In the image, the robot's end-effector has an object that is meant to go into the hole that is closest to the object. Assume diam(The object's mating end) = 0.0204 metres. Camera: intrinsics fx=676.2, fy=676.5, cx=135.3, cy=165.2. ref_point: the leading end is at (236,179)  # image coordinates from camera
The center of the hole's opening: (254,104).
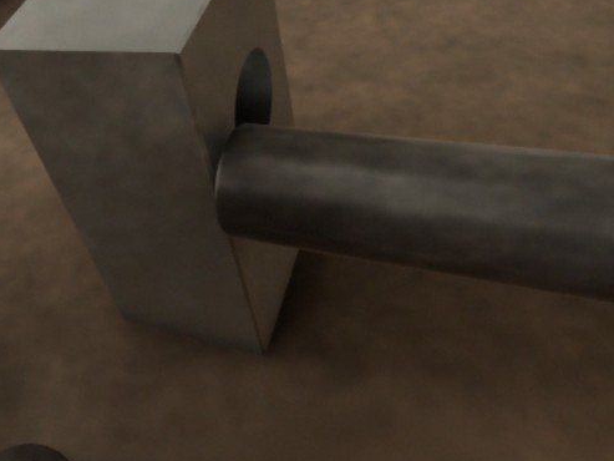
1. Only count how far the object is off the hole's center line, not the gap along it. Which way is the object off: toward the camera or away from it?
Toward the camera, 9.0 mm.
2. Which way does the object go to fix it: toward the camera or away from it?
Away from the camera, 9.0 mm.
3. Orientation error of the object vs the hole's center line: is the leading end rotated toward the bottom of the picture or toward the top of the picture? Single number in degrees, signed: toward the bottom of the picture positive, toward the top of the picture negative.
-1
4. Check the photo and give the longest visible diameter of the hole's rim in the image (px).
113
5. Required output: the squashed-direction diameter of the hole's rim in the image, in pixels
36
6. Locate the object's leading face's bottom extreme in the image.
(229,237)
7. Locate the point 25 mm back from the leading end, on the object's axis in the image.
(385,199)
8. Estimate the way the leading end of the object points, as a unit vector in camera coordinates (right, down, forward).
[-0.87, -0.12, 0.48]
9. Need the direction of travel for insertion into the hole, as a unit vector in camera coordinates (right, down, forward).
[-0.88, -0.09, 0.47]
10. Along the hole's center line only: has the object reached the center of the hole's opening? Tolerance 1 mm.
Yes
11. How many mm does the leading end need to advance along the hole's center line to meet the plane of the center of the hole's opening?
0.8 mm
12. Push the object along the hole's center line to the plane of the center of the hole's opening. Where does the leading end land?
(231,179)
